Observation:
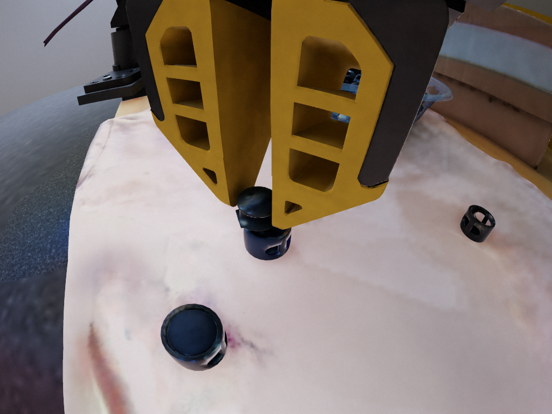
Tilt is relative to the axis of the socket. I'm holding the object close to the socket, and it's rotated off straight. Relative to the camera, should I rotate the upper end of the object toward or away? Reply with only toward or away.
away
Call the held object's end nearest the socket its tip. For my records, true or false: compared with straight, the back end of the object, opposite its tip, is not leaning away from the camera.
True
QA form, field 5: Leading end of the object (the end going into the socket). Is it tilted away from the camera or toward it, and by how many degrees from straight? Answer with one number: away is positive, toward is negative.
4.1°
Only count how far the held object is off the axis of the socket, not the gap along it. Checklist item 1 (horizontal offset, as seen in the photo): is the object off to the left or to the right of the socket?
Left
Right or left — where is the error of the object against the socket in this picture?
Left
